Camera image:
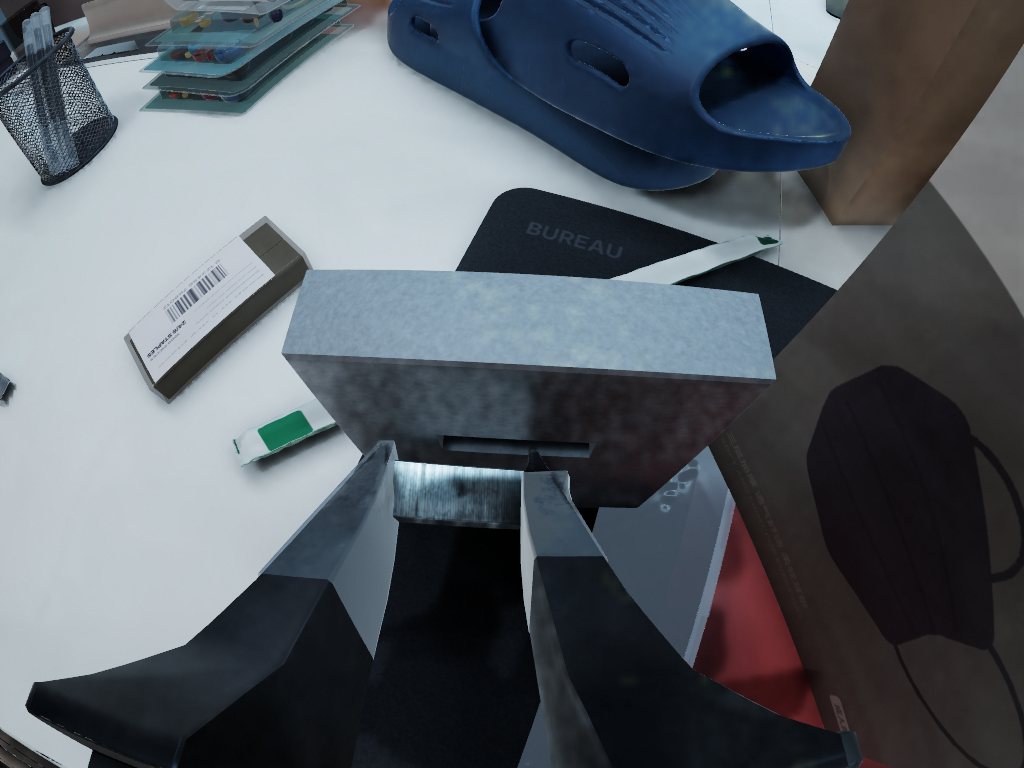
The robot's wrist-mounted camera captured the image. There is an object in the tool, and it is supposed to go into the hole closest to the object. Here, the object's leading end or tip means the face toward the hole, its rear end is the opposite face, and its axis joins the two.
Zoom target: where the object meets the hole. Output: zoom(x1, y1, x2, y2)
zoom(220, 170, 690, 640)
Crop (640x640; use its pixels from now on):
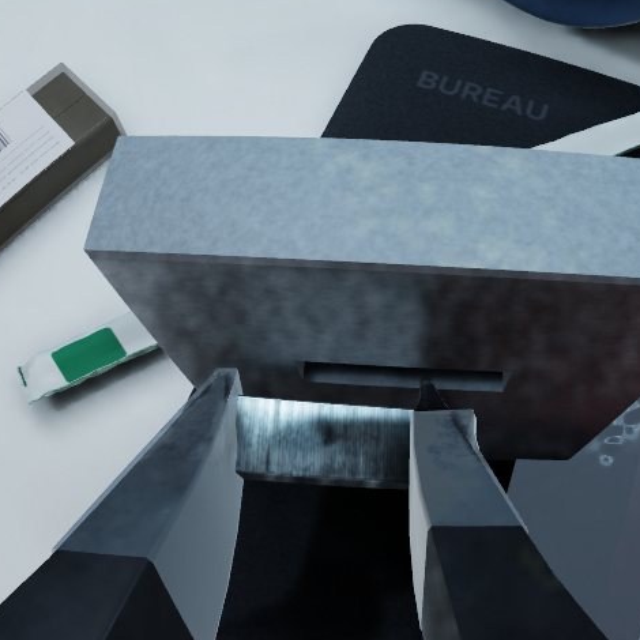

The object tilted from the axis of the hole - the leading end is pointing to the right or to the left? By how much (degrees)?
left, 2.3 degrees

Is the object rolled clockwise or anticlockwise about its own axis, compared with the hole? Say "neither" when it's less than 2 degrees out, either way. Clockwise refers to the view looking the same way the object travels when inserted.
clockwise

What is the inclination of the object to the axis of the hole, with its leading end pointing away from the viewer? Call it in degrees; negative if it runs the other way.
1.3

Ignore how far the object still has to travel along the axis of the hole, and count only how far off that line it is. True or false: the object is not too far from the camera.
False

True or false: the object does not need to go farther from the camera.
True

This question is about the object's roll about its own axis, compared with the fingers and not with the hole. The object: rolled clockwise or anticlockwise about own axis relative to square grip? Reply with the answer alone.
clockwise

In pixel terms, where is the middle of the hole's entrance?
[403, 377]

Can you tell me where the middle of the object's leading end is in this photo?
[320, 406]

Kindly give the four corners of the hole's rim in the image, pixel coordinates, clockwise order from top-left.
[294, 360], [512, 372], [502, 392], [302, 381]

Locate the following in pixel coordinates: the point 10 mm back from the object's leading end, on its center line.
[317, 465]

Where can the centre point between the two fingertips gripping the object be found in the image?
[321, 407]

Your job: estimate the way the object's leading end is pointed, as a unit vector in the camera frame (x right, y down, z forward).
[0.01, -0.89, 0.45]

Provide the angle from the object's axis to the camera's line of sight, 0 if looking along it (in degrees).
73.1 degrees

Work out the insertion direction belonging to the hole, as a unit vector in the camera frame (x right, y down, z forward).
[0.05, -0.90, 0.43]

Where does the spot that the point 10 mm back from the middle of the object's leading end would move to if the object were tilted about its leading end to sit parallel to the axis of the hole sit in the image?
[315, 465]

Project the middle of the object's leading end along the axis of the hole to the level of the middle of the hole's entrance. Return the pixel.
[323, 377]
